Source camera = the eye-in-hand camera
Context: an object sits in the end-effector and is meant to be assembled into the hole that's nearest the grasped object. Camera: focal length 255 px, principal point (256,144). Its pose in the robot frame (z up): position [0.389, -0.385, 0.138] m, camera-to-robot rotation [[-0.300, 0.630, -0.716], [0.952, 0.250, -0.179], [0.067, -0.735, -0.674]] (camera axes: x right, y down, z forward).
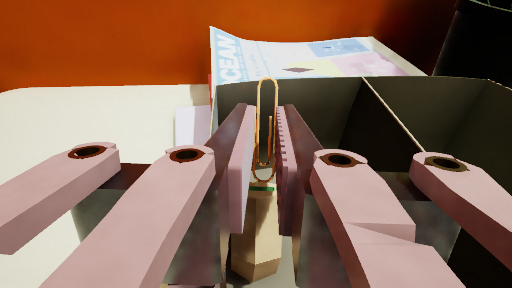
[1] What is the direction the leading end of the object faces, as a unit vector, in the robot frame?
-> [0.49, 0.19, -0.85]
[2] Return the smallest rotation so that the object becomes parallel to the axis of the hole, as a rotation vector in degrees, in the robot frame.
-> [1, -3, 0]
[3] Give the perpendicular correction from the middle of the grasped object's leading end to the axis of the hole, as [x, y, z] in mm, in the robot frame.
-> [-1.2, -2.8, -1.5]
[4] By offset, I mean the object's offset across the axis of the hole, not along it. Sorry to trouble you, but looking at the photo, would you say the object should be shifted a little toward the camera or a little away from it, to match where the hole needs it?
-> away
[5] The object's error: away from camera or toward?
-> Toward the camera.
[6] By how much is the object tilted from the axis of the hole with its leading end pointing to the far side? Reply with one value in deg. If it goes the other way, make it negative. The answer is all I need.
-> 3
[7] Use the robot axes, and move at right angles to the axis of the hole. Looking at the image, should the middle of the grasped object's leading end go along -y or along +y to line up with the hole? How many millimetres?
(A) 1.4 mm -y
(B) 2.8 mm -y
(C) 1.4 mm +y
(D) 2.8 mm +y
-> B
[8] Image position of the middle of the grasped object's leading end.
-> (263,182)
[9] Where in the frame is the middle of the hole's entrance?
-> (257,188)
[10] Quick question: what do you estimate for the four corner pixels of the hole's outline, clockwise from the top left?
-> (242,186), (274,187), (274,191), (240,190)
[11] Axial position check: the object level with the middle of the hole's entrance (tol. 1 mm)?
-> No
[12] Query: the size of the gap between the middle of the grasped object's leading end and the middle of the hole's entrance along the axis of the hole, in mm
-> 3.6
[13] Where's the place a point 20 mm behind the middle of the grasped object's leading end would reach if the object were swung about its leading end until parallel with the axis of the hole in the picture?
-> (264,139)
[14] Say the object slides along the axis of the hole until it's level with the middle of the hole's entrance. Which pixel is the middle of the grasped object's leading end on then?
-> (263,190)
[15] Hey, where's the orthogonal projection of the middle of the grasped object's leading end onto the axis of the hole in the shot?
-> (257,181)
